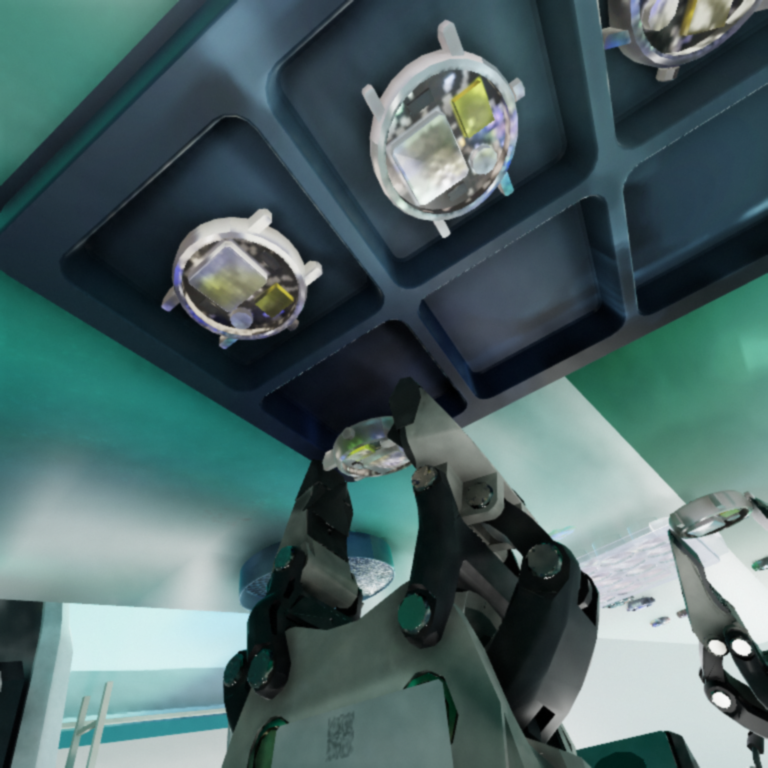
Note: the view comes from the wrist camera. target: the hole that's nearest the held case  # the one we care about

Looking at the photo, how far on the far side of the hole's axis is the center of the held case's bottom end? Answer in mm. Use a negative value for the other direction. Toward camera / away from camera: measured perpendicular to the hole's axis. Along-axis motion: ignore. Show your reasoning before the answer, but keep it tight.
Leading end at (377, 437), hole at (371, 406)
Gap along the axis ≈ 4.3 mm
Pushed straight in, it lands at (375, 429)
Its miss has a component of 23.3 px to the far side
Scale that way ≈ 1.53 px/mm
Offset = 23.3 / 1.53 = 15.2 mm
=> 15.2
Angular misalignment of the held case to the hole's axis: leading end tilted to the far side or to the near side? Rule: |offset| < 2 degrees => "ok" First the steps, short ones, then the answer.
If it were straight, the held case would be seen about 54° from end-on
It's seen about 63° from end-on
Its back end leans 63 - 54 = 9° to the far side, so its leading end points to the near side
=> near side
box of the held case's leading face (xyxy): [333, 414, 419, 457]
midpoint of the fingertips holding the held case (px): (381, 441)
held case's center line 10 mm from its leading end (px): (381, 459)
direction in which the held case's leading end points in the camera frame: [-0.20, -0.80, 0.56]
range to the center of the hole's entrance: 15.9 cm
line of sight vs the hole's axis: 50 degrees
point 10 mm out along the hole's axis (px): (375, 425)
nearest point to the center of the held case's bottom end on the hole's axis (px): (373, 414)
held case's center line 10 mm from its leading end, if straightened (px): (381, 457)
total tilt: 9 degrees
